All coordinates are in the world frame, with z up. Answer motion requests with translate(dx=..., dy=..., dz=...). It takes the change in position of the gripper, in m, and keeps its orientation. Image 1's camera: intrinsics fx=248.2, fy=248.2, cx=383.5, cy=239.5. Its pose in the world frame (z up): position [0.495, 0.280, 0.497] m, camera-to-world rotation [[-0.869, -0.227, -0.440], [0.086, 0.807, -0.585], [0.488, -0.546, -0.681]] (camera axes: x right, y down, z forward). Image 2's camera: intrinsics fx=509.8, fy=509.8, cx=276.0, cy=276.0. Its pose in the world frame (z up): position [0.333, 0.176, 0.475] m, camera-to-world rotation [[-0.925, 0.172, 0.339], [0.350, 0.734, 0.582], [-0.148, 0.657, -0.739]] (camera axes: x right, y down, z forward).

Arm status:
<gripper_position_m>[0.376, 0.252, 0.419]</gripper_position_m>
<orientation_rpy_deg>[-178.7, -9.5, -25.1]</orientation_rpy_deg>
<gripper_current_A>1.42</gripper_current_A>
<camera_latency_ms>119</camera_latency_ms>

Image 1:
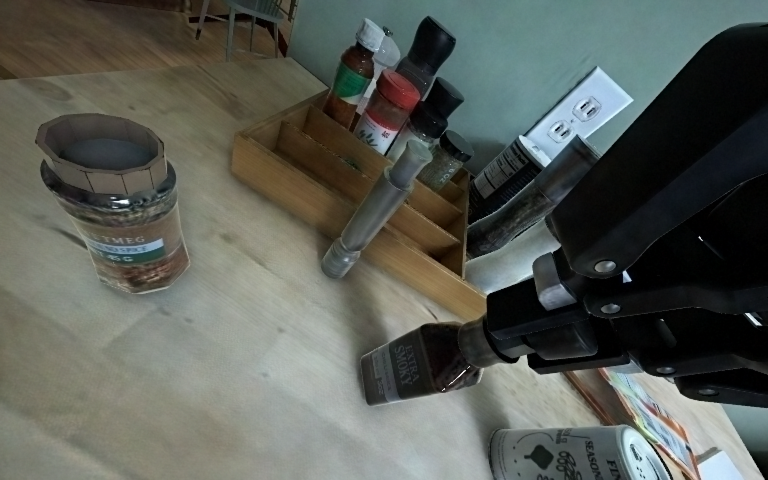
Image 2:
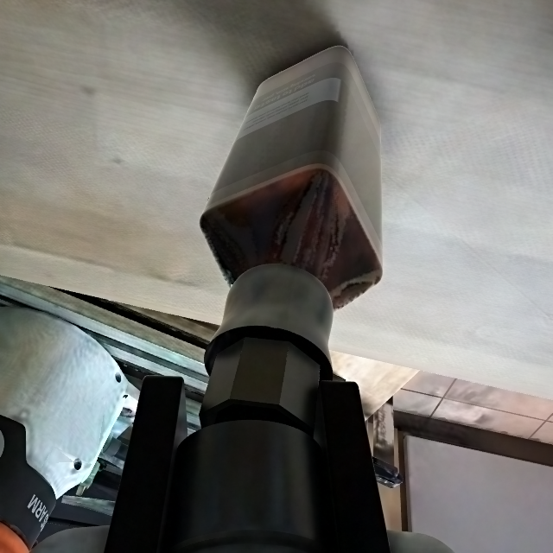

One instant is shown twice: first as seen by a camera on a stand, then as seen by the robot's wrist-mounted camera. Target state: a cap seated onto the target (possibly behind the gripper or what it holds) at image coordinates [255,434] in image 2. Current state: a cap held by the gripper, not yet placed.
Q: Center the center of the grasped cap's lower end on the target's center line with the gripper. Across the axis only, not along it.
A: translate(dx=-0.001, dy=-0.002, dz=0.000)
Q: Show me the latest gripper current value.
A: 1.42 A
